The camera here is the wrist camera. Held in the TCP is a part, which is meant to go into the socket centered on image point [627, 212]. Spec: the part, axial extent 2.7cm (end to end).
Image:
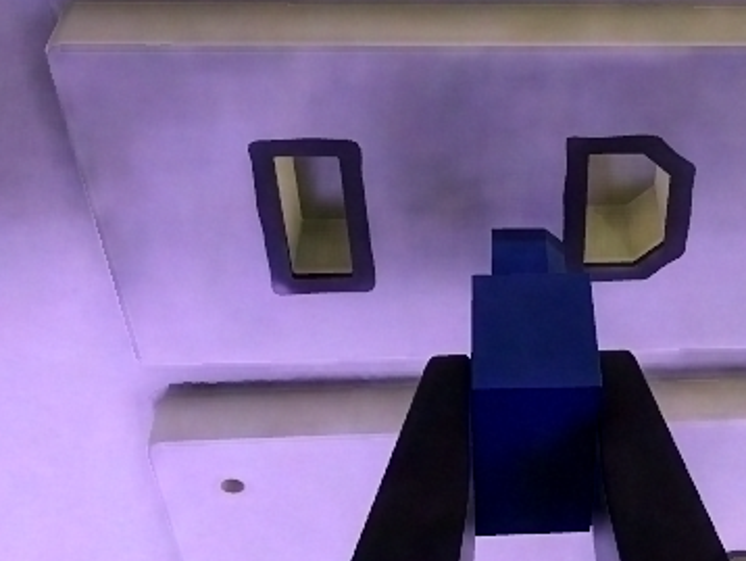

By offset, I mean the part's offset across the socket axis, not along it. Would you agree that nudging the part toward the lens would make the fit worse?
Yes
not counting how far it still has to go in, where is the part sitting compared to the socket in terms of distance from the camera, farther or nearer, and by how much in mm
nearer, 0.7 mm
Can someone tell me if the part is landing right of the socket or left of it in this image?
It's landing left of it.
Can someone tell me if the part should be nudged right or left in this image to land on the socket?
It should be nudged right.
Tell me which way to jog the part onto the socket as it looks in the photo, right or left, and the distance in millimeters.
Right, 12.5 millimeters
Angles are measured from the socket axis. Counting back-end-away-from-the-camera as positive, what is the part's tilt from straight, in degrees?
-5 degrees
